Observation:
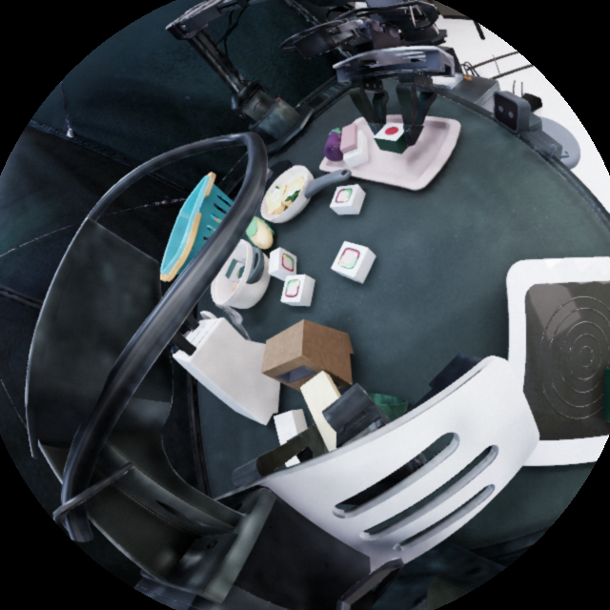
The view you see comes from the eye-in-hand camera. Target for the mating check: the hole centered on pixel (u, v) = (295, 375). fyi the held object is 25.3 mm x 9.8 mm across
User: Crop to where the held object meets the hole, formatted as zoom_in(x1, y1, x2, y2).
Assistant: zoom_in(230, 290, 380, 440)
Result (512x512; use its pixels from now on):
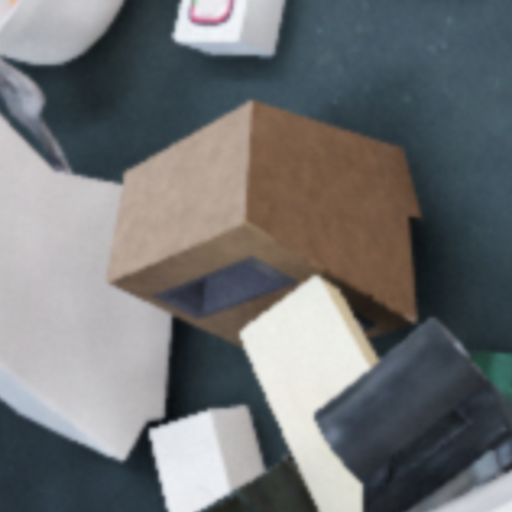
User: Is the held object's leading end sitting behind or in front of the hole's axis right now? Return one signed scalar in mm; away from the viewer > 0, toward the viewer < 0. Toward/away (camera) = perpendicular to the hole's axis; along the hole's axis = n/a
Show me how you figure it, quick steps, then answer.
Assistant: Leading end at [287, 309], hole at [223, 290]
Gap along the axis ≈ 7.8 mm
Pushed straight in, it lands at [288, 281]
Its miss has a component of 11.6 px toward the viewer
Scale that way ≈ 1.77 px/mm
Offset = 11.6 / 1.77 = 6.6 mm
So: -6.6
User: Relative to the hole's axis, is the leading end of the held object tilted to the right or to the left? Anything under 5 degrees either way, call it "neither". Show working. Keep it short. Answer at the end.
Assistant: Leading end at [287, 309]
20 mm back along its center line: [319, 372]
If it were straight, that would be at [285, 383]
The difference has a component of 32.5 px to the right
At about 4.27 px/mm, that's 32.5 / 4.27 = 7.6 mm
Its back end leans asin(7.6 / 20) = 22° that way, so its leading end points to the left
So: left
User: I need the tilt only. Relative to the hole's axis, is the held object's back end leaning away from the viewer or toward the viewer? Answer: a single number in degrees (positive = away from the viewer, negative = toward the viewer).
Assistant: -11
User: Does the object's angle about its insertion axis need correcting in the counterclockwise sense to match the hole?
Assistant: Yes.
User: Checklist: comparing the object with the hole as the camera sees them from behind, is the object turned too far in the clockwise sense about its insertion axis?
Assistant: Yes
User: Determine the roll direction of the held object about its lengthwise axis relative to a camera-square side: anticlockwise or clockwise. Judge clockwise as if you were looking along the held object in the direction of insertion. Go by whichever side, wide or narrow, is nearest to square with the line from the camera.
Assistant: anticlockwise
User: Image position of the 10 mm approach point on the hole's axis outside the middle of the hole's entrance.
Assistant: [220, 324]
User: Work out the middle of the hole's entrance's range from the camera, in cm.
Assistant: 20.5 cm
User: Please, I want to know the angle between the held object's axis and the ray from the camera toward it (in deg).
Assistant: 58 degrees
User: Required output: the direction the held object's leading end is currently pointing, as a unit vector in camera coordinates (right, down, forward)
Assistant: [-0.34, -0.54, 0.77]
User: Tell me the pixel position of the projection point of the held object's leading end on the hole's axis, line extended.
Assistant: [221, 317]
